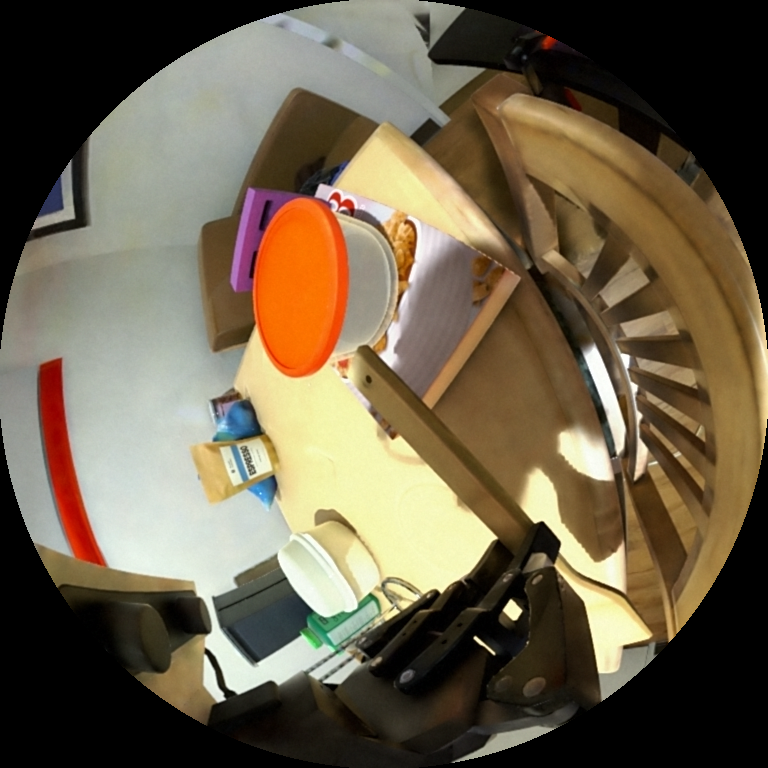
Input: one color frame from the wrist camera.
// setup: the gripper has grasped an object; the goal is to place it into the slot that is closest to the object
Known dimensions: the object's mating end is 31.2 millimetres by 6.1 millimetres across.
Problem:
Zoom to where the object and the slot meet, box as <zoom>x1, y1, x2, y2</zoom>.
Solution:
<zoom>180, 210, 550, 580</zoom>
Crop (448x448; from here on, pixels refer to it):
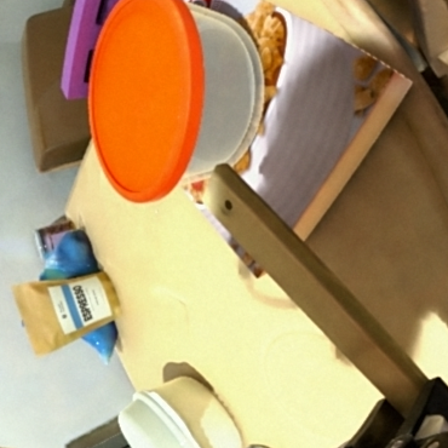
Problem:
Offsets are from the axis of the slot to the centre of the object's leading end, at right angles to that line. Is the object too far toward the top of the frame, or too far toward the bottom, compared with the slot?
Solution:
Too far toward the top
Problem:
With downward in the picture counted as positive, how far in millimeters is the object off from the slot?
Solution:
-11 mm
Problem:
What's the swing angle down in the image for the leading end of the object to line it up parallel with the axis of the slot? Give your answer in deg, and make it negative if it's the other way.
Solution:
1
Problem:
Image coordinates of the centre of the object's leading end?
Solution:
x=212, y=182
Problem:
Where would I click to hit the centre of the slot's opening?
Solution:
x=90, y=66
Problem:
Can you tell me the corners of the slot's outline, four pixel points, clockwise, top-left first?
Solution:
x=89, y=49, x=98, y=49, x=92, y=82, x=83, y=83
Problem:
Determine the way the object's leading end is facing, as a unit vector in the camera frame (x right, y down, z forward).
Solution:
[-0.63, -0.69, 0.36]
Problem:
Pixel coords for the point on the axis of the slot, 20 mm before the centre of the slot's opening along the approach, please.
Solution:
x=96, y=75
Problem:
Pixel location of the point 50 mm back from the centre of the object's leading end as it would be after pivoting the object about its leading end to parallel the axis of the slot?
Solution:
x=271, y=251
